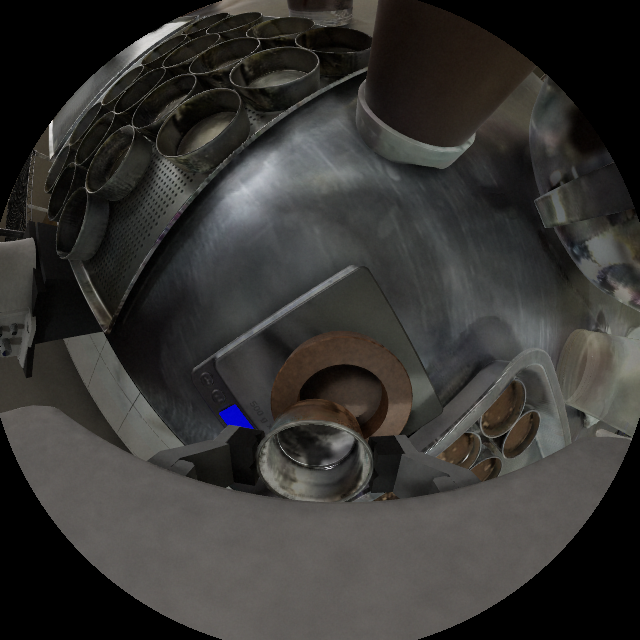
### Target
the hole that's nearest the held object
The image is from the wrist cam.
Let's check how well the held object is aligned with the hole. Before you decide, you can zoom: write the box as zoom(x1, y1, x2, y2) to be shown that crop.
zoom(220, 310, 450, 540)
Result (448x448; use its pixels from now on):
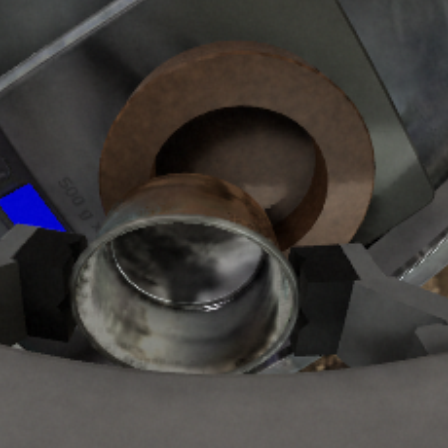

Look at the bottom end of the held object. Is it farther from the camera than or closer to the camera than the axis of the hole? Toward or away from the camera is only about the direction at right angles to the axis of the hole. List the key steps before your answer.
Leading end at [187, 246], hole at [239, 191]
Gap along the axis ≈ 8.5 mm
Pushed straight in, it lands at [189, 227]
Its miss has a component of 34.7 px farther from the camera
Scale that way ≈ 3.55 px/mm
Offset = 34.7 / 3.55 = 9.8 mm
Answer: farther
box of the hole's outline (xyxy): [148, 106, 328, 263]
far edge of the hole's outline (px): [238, 264]
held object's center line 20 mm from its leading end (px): [183, 300]
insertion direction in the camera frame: [0.03, -0.09, 1.00]
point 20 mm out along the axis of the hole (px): [245, 236]
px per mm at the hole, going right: 4.2
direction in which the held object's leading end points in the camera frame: [0.02, -0.07, 1.00]
